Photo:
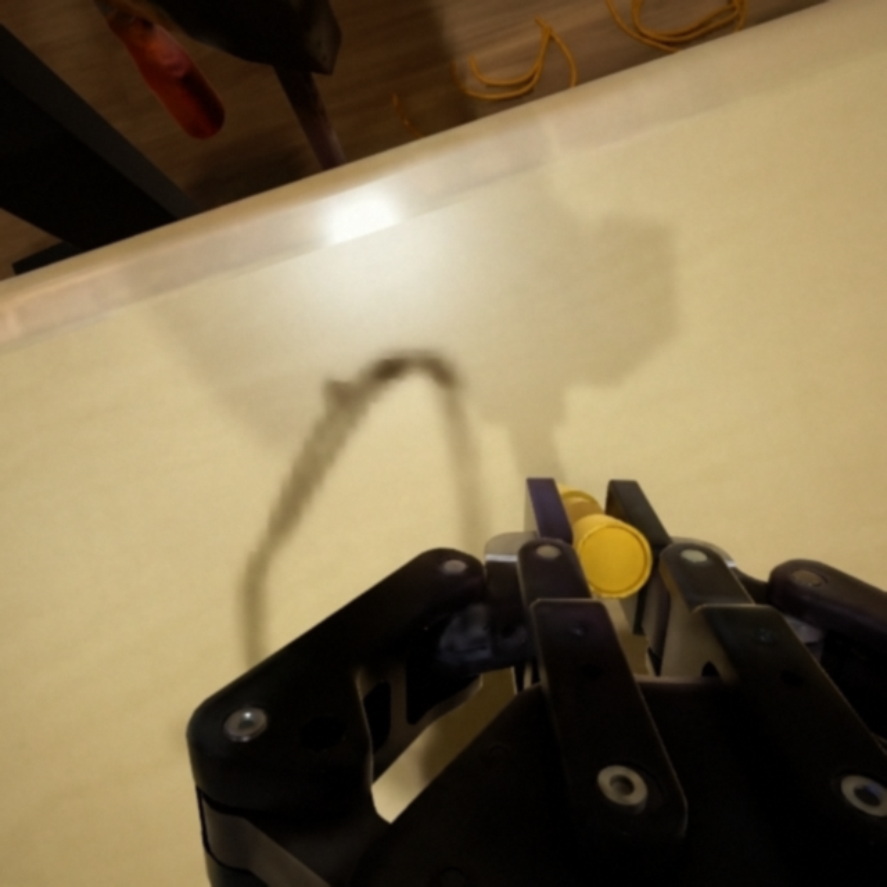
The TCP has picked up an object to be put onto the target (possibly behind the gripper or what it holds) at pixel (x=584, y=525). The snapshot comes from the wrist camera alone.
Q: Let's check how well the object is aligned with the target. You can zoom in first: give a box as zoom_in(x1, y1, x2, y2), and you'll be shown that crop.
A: zoom_in(510, 440, 670, 600)
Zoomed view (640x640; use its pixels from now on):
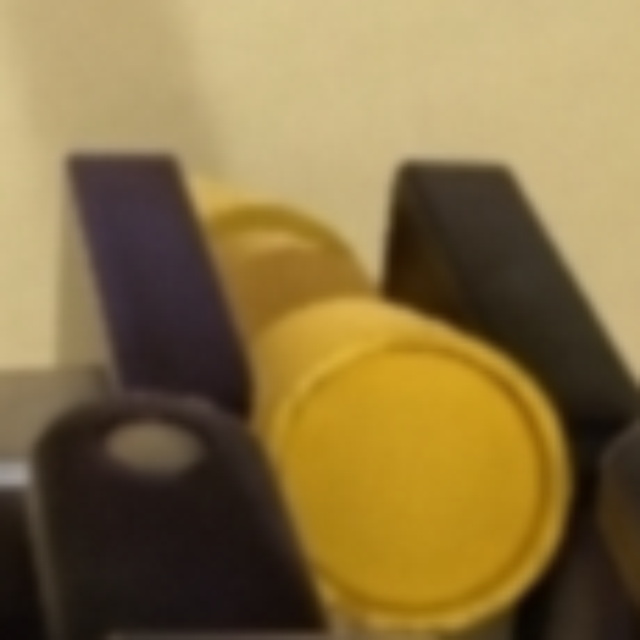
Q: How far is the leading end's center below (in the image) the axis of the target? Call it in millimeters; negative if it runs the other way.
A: 4.1
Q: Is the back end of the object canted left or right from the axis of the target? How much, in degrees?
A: 0°
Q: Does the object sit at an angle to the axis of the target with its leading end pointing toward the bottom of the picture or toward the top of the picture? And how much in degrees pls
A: 0°
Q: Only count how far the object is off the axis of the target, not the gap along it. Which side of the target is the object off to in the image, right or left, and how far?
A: Right, 1.2 mm
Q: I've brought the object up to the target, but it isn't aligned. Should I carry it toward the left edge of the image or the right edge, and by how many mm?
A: The left edge, 1.2 mm
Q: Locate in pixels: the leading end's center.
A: x=352, y=436
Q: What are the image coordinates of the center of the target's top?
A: x=298, y=343
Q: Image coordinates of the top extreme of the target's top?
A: x=297, y=244
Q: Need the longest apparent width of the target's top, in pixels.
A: 198 px
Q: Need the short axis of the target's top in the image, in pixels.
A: 191 px
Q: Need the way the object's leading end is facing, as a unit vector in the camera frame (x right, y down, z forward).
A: [0.04, 0.02, 1.00]
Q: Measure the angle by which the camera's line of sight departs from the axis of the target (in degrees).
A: 12°
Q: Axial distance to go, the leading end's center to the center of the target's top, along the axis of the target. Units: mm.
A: Can't tell exactly when looking along the axis: about 0 to 14 mm. A side view would settle it.
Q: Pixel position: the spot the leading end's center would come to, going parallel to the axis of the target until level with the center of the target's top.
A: x=319, y=412
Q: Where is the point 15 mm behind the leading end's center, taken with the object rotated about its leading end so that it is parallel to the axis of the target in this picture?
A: x=416, y=481
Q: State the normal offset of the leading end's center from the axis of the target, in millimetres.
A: 4.3 mm
